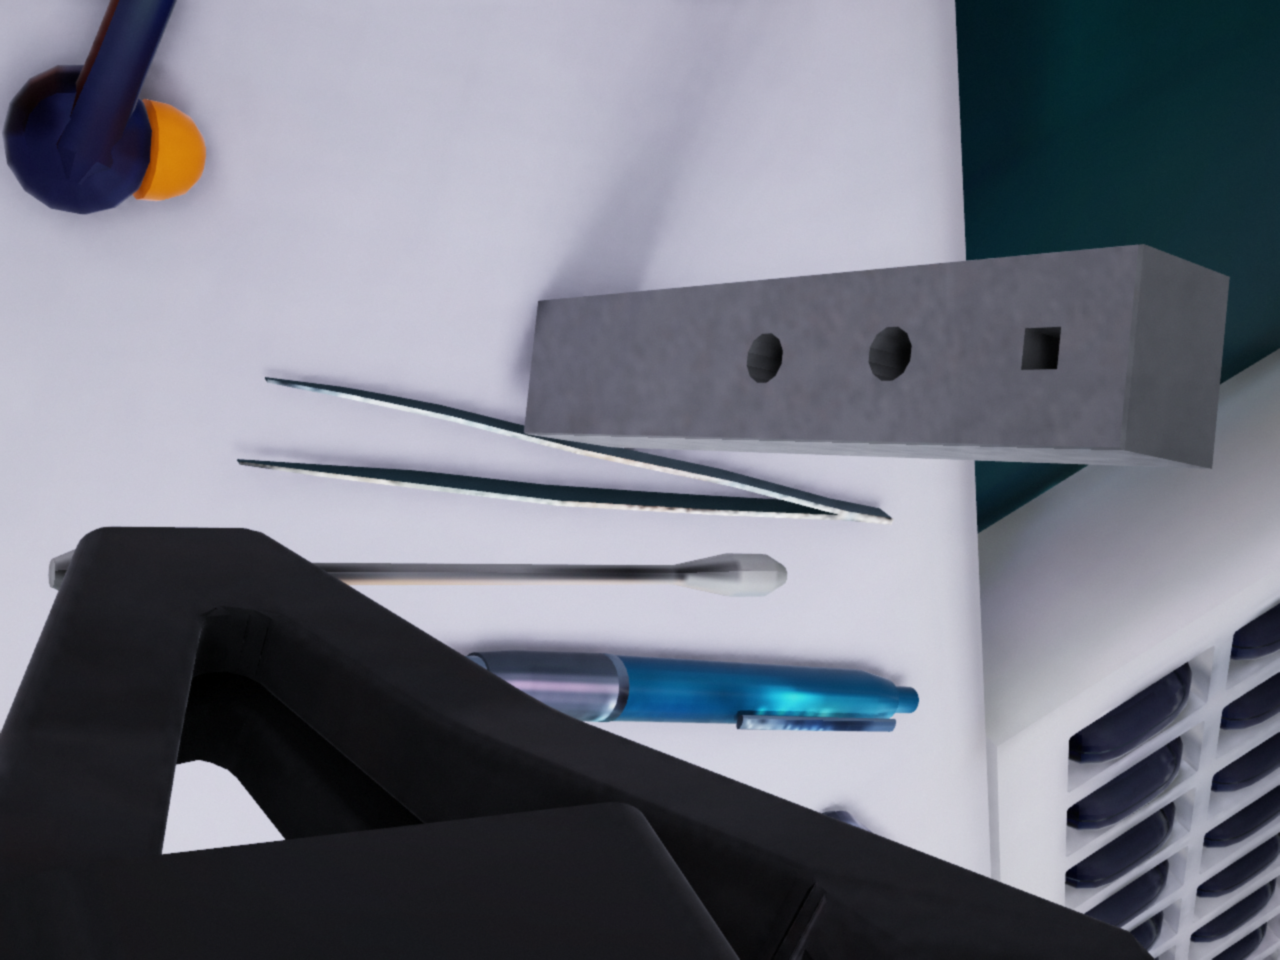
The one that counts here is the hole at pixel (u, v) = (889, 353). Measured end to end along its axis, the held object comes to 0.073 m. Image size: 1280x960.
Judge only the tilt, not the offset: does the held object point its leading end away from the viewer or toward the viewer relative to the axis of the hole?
Toward

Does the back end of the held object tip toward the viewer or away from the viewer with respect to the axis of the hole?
Away

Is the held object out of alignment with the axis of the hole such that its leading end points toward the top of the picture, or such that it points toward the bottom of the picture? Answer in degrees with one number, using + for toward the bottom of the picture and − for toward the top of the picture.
-4.4

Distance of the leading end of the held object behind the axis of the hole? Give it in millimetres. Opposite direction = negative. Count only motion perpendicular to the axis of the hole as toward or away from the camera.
-3.6

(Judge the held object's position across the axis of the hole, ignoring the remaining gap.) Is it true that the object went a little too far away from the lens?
No

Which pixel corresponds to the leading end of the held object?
(780, 575)

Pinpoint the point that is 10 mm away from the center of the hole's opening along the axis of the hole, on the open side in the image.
(829, 339)

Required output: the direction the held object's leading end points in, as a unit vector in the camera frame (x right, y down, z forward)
[0.82, 0.04, 0.57]

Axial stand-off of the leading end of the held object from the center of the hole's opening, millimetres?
15.1 mm

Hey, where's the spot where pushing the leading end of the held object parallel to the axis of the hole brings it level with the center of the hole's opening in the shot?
(875, 583)

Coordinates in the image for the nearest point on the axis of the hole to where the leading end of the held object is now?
(797, 331)
